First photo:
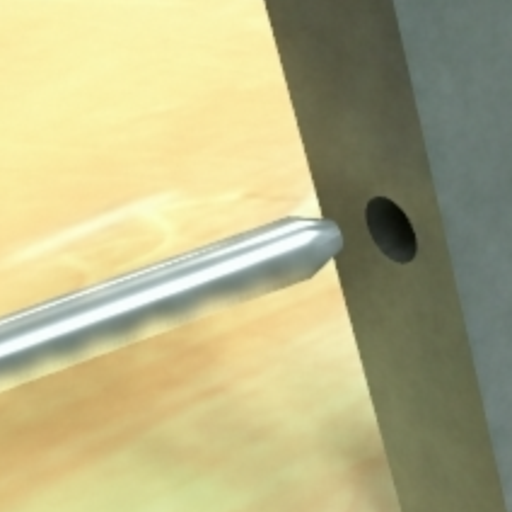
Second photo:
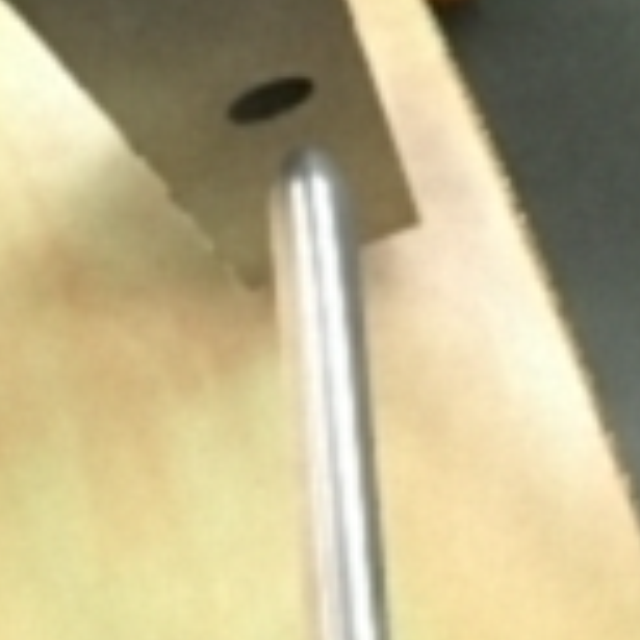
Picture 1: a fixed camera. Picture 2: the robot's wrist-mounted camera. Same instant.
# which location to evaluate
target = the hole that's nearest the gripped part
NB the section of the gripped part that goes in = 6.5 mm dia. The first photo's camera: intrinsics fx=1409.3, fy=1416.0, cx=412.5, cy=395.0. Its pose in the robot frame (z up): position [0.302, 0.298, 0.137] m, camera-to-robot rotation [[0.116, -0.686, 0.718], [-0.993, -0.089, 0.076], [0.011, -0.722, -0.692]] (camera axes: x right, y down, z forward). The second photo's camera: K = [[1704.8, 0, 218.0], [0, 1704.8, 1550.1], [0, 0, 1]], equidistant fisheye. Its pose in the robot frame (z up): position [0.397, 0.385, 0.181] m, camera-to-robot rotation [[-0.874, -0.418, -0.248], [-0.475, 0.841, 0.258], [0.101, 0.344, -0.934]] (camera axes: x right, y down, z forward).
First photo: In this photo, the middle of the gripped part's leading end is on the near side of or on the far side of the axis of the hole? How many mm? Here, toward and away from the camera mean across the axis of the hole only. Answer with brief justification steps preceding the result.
The first photo: leading end at (336, 234), hole at (390, 230)
The second photo: leading end at (306, 154), hole at (270, 100)
Let g be the gap along the axis, d the offset away from the first photo's camera, and s the offset downward in the first photo
s ≈ -2.3 mm
In the first photo it looks 4.8 mm out along the axis: 0.83 g + 0.55 d + 0.01 s = 4.8
In the second photo it looks 0.6 mm across the axis (right is positive): -0.89 d + 0.46 s = 0.6
Solving: g = 7.0 mm, d = -1.9 mm
Answer: 1.9 mm to the near side
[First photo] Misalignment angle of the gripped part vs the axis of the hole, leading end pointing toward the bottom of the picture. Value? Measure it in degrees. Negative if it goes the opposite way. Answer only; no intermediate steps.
10
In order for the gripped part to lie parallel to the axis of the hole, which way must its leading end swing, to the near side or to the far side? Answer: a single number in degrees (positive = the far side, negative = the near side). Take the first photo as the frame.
16
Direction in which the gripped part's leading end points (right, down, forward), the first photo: [0.90, -0.35, 0.28]
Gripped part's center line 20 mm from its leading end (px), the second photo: (326, 382)
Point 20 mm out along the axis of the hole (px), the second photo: (371, 300)
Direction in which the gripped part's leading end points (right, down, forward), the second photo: [-0.07, -0.91, -0.42]
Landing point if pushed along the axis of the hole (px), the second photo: (270, 85)
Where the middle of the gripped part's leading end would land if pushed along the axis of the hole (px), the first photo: (388, 204)
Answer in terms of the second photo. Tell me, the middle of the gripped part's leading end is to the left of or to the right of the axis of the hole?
Right
